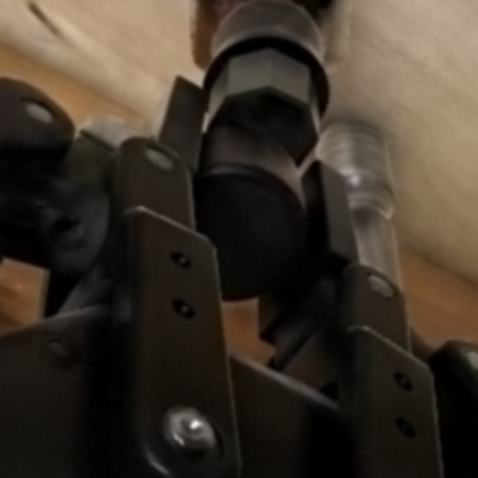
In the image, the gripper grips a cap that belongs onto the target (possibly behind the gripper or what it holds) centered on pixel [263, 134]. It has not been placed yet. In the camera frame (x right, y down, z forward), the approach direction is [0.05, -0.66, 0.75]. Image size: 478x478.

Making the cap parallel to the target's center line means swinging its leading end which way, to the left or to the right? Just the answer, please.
Right
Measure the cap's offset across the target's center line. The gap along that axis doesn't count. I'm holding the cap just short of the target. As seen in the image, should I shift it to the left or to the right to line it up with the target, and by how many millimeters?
To the right, 6 mm
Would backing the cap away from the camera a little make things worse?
Yes
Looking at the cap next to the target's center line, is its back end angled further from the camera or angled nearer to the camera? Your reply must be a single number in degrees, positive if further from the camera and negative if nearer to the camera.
-13
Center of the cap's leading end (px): [231, 192]
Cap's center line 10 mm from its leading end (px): [230, 216]
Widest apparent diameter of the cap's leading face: 140 px
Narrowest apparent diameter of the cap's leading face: 127 px
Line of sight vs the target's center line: 35°
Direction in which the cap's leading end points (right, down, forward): [0.01, -0.47, 0.88]
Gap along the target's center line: 12 mm
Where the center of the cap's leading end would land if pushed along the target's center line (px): [234, 154]
